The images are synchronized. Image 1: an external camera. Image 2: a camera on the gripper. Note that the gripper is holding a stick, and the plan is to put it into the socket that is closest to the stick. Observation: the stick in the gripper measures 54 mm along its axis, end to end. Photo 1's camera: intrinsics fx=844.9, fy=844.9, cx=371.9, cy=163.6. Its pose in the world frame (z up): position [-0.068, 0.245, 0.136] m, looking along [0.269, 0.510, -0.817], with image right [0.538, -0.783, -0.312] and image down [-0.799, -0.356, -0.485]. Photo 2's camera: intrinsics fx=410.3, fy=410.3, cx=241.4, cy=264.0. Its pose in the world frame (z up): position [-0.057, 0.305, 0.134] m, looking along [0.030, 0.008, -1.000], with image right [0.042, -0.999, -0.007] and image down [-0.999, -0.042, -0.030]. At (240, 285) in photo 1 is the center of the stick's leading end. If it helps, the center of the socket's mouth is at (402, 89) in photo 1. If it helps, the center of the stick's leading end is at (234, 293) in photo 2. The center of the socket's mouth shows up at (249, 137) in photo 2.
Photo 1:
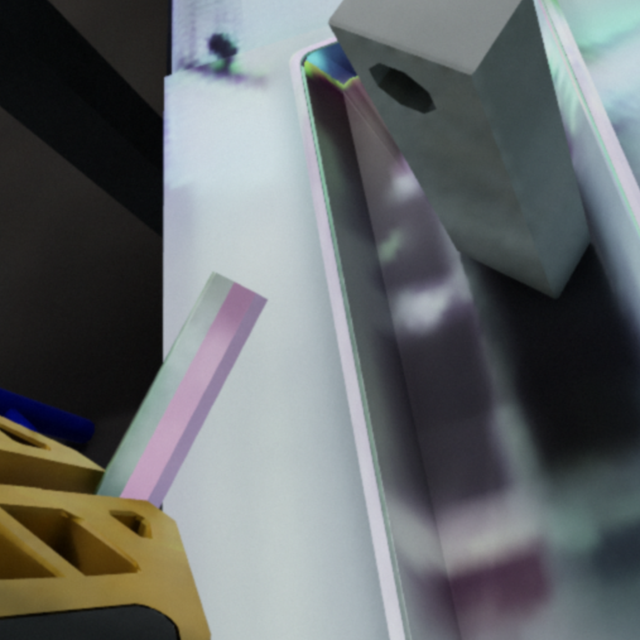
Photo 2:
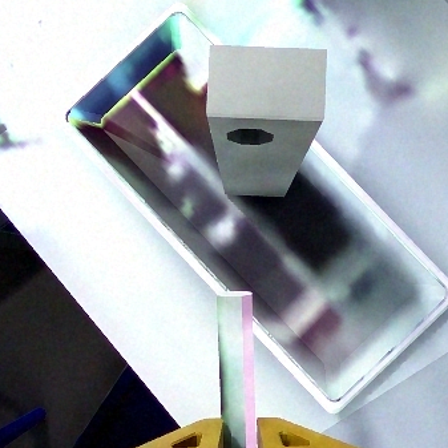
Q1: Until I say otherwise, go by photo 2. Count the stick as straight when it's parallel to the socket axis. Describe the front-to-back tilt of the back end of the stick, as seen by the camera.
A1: Leaning away from the camera
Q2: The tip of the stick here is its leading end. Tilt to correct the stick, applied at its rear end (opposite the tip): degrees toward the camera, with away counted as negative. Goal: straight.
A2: 6°
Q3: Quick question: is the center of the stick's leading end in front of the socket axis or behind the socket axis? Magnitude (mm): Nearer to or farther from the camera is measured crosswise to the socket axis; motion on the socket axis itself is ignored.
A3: 2.4 mm in front
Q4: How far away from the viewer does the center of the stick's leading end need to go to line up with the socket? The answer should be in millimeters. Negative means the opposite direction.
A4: 2.4
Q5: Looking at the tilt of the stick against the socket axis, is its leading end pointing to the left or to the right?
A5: left
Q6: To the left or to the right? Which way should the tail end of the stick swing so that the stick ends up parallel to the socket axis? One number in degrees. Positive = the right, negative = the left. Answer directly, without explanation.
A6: -4
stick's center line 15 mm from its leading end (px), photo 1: (181, 395)
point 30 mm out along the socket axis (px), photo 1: (279, 269)
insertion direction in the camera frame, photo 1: [0.54, -0.80, 0.27]
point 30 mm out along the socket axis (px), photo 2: (244, 272)
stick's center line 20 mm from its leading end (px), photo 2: (237, 385)
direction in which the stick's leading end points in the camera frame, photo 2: [-0.03, -1.00, -0.08]
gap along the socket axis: 34.5 mm
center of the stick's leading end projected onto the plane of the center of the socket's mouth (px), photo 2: (241, 133)
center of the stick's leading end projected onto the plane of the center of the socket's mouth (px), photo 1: (386, 74)
